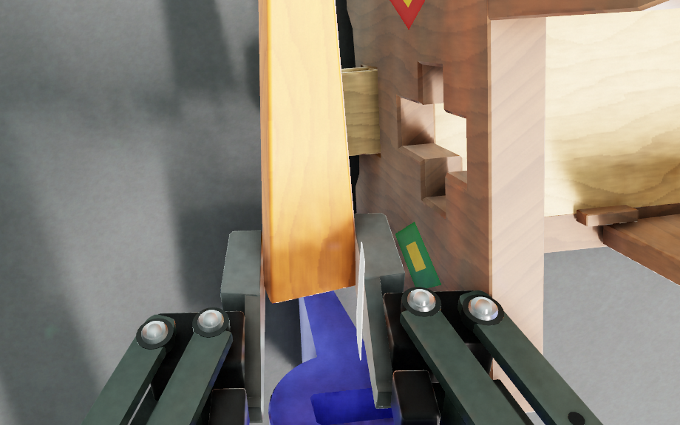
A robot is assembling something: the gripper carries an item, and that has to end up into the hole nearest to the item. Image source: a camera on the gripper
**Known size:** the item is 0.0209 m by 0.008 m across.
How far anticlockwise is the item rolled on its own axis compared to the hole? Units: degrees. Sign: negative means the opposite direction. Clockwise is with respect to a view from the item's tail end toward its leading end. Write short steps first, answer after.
Across its leading end, its midline runs from [266, 295] to [354, 276]
Matched to the hole, that would run from [265, 291] to [356, 280]
So it's rolled about 8° anticlockwise
=> 8
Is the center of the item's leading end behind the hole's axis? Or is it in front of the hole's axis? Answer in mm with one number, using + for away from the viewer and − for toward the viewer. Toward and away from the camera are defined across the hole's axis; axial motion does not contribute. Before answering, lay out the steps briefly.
Leading end at [311, 286], hole at [364, 404]
Gap along the axis ≈ 26.8 mm
Pushed straight in, it lands at [316, 392]
Its miss has a component of 10.3 px away from the viewer
Scale that way ≈ 2.79 px/mm
Offset = 10.3 / 2.79 = 3.7 mm
=> 3.7
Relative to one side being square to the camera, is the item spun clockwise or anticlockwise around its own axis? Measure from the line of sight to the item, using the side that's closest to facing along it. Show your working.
Across its leading end, its midline runs from [266, 295] to [354, 276]
Square to the camera, that would run from [265, 287] to [357, 284]
So it's rolled about 16° anticlockwise
=> anticlockwise
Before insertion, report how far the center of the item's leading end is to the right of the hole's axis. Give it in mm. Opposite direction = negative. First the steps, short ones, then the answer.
Leading end at [311, 286], hole at [364, 404]
Gap along the axis ≈ 26.8 mm
Pushed straight in, it lands at [316, 392]
Its miss has a component of 47.9 px to the left
Scale that way ≈ 4.37 px/mm
Offset = 47.9 / 4.37 = 11.0 mm
=> -11.0
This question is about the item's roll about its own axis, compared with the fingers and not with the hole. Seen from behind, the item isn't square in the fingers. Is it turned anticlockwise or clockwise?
anticlockwise
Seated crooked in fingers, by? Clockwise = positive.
-15°
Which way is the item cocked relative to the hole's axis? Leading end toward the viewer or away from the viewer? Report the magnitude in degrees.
away, 12 deg
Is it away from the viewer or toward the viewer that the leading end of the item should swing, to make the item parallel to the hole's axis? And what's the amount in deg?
toward, 12 deg
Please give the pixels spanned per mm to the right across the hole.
4.5
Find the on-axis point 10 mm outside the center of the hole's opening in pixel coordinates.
[363, 363]
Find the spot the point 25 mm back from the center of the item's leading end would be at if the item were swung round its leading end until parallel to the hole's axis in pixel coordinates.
[306, 179]
